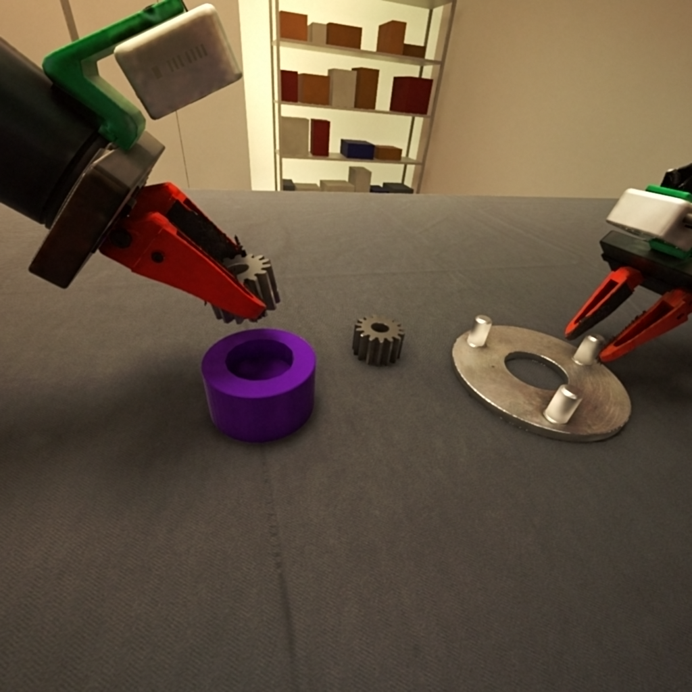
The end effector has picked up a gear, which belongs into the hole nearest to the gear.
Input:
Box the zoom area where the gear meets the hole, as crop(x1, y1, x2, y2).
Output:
crop(200, 250, 360, 410)
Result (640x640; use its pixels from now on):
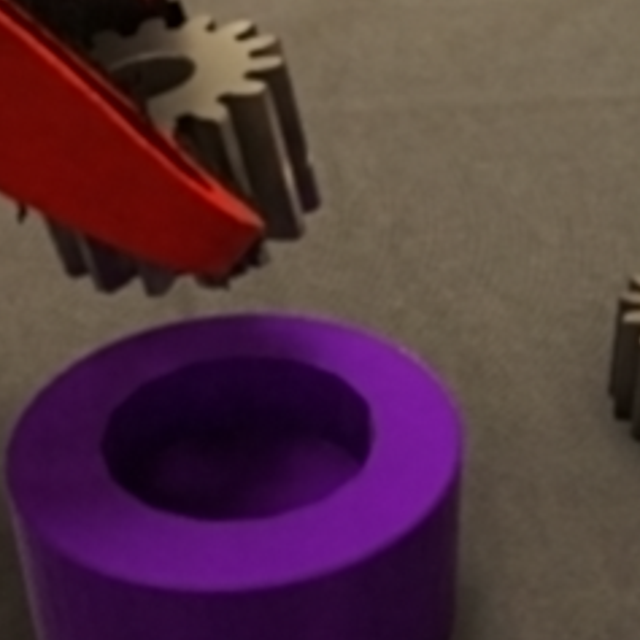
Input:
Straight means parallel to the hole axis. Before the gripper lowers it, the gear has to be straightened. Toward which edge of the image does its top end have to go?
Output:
Right
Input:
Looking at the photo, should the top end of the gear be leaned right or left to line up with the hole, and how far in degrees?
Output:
Right, 11°
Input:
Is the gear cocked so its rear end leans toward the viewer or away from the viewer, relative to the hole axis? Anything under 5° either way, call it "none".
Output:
none
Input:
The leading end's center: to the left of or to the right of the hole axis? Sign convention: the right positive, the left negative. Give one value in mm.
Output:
-5
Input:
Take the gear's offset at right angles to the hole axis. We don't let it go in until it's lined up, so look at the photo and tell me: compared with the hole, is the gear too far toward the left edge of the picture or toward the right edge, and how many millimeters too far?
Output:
Toward the left edge, 5 mm
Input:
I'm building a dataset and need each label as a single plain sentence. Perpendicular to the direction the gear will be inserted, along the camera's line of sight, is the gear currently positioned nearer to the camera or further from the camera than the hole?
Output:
It is positioned further from the camera.
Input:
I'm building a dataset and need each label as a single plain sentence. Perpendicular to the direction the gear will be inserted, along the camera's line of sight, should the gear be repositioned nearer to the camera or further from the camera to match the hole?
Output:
It should be repositioned nearer to the camera.
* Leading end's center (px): [190, 220]
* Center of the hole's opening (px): [241, 432]
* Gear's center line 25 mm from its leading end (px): [144, 80]
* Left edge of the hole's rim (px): [99, 444]
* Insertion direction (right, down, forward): [-0.08, 0.81, 0.58]
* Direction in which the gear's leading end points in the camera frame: [0.09, 0.77, 0.64]
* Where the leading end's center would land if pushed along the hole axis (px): [202, 354]
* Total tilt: 11°
